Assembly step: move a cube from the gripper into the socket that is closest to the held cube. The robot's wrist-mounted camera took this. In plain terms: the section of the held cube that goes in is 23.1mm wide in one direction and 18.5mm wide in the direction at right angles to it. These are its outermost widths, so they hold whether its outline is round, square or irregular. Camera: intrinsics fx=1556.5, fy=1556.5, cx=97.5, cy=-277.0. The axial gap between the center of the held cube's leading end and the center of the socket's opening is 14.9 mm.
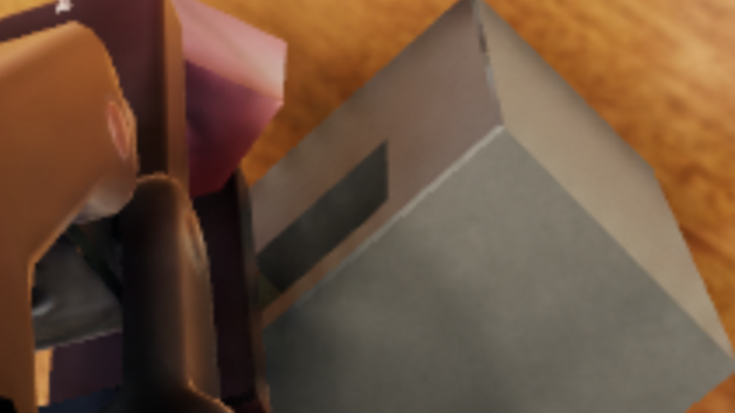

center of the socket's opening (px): x=314, y=233
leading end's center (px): x=230, y=146
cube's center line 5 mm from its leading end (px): x=194, y=123
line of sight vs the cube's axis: 79 degrees
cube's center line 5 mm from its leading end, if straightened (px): x=200, y=116
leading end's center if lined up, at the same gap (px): x=226, y=143
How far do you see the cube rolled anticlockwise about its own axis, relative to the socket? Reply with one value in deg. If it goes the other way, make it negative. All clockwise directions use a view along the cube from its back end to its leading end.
-2
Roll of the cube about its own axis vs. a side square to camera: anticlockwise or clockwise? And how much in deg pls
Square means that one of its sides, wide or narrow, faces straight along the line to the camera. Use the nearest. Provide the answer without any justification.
clockwise, 23 degrees
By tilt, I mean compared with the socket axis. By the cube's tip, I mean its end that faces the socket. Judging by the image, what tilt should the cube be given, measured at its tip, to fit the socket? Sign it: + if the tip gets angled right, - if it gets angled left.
-13°
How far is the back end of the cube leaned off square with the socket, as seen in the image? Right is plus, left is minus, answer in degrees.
-13°
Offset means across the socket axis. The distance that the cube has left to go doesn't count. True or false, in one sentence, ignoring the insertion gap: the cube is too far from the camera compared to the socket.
False, it is not too far from the camera.
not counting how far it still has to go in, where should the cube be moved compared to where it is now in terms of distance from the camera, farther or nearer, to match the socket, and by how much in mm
farther, 3.4 mm
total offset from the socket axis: 0.0034 m
